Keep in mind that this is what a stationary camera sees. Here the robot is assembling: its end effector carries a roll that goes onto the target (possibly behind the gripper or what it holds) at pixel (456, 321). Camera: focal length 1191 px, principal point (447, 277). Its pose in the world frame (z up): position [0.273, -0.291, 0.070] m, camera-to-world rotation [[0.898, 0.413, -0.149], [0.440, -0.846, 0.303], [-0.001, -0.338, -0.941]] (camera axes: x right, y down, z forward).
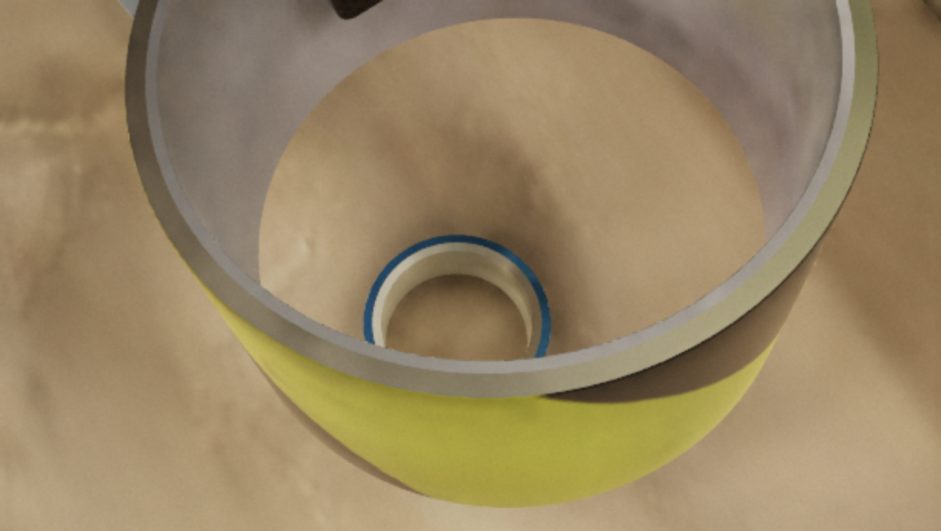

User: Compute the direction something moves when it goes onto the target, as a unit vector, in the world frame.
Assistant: [0.00, 0.00, -1.00]
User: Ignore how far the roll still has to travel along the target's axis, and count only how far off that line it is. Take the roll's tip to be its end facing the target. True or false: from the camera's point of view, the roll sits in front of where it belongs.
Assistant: False
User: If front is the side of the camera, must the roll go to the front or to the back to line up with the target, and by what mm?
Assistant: To the front, 3.6 mm.
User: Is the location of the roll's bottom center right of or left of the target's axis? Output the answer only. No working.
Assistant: right
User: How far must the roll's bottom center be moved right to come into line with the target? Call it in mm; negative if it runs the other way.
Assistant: -7.4
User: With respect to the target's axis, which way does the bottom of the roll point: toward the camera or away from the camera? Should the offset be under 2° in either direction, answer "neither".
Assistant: toward
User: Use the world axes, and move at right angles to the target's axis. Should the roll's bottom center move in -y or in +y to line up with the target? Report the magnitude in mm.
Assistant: 6.0 mm -y
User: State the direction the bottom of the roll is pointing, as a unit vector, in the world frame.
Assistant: [0.09, -0.01, -1.00]
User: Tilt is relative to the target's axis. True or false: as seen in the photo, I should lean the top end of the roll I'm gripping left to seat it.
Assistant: False
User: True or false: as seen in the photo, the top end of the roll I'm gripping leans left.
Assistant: True
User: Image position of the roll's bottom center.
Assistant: (507, 230)
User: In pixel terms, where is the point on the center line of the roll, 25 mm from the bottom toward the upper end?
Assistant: (501, 152)
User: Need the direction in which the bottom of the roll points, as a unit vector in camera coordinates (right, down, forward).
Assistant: [0.08, 0.38, 0.92]
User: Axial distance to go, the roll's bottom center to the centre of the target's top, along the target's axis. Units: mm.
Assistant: 37.2 mm
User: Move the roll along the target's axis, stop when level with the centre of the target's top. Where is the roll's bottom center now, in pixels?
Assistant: (498, 306)
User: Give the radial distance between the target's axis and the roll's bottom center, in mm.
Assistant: 8.2
